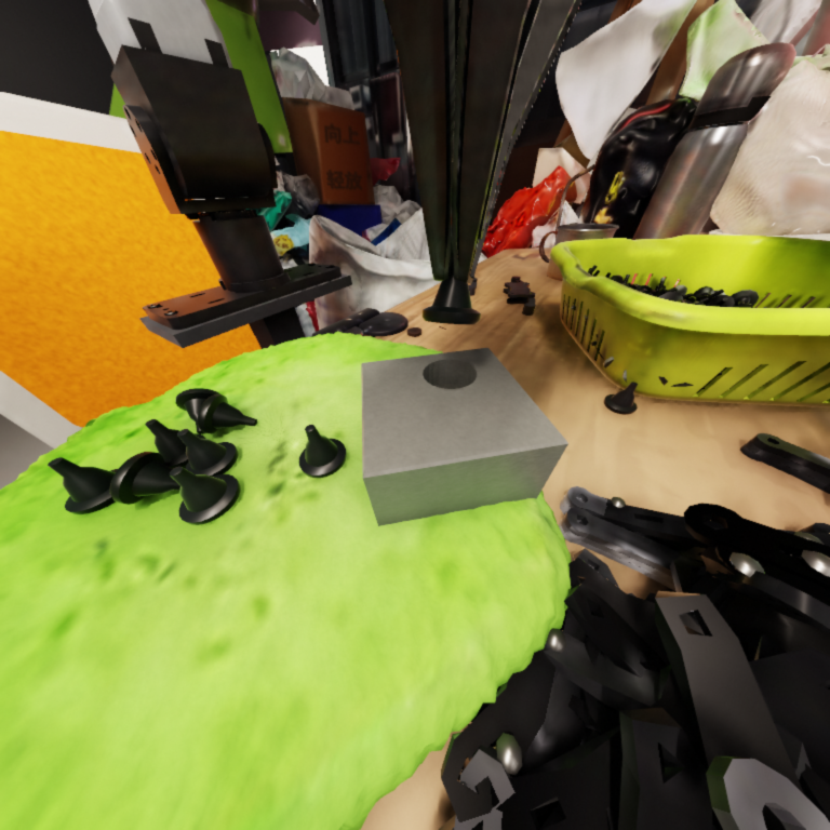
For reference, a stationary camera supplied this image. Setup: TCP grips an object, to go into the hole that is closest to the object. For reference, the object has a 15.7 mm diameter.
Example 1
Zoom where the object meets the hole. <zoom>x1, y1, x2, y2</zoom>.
<zoom>350, 260, 510, 420</zoom>
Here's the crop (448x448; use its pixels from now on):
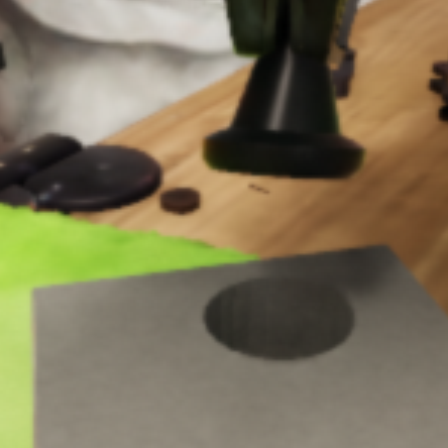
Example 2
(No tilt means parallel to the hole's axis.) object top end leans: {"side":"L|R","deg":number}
{"side":"R","deg":3}
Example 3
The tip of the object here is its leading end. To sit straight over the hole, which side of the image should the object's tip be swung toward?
Right
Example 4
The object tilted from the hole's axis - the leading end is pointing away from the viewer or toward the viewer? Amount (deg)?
Toward, 19°
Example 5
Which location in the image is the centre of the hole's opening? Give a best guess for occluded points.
[278, 315]
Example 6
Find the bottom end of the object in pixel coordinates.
[280, 172]
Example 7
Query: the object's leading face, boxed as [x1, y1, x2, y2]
[200, 165, 361, 180]
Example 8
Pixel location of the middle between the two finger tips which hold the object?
[299, 34]
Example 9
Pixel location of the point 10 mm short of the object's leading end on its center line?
[292, 57]
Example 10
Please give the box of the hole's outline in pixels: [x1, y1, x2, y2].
[203, 277, 355, 360]
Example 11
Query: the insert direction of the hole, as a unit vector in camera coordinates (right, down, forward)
[0.04, 0.74, 0.67]
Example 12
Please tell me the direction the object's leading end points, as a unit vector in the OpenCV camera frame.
[-0.06, 0.91, 0.41]
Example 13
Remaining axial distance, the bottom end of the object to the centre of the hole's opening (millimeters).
16.9 mm
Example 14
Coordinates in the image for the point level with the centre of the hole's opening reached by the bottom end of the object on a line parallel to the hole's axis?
[272, 318]
